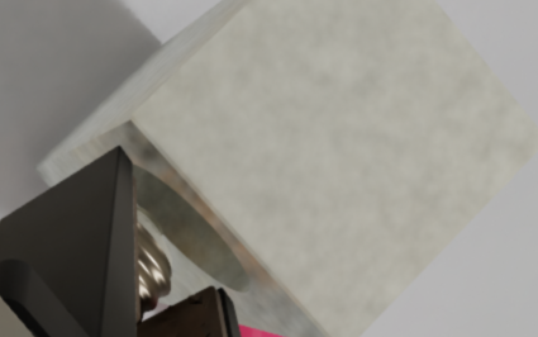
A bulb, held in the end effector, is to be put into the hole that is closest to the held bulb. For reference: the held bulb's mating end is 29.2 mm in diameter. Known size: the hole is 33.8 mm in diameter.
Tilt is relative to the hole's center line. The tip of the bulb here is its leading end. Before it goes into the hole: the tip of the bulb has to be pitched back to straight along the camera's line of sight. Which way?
Toward the lens
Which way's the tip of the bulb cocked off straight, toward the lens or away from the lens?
Away
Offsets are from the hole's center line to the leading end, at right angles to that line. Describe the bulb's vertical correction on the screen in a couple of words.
Move it down
